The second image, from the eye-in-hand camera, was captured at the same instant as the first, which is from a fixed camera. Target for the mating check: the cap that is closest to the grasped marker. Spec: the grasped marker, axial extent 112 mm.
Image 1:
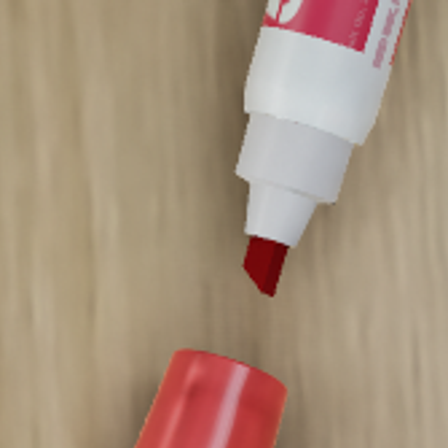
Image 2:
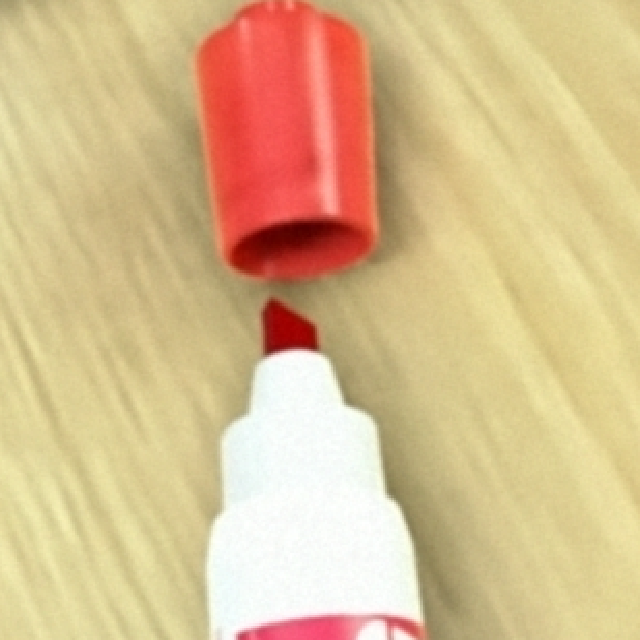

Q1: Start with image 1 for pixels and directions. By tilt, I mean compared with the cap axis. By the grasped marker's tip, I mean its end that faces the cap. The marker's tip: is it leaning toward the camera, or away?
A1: away
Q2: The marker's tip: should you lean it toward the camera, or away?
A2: toward
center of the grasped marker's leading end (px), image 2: (278, 305)
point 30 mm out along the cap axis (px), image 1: (305, 144)
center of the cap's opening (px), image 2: (298, 250)
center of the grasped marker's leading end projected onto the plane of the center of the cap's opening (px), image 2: (270, 218)
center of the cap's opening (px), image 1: (231, 371)
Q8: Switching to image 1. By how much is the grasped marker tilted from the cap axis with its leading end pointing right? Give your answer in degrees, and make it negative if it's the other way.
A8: 1.8
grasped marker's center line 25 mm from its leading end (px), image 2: (302, 572)
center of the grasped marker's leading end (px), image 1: (260, 293)
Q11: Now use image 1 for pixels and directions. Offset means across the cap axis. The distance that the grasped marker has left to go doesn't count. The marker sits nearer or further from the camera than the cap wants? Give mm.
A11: Nearer, 8.0 mm.
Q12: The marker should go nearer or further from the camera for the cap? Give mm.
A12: Further, 8.0 mm.
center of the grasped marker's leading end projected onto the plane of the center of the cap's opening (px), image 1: (237, 360)
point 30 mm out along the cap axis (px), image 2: (329, 549)
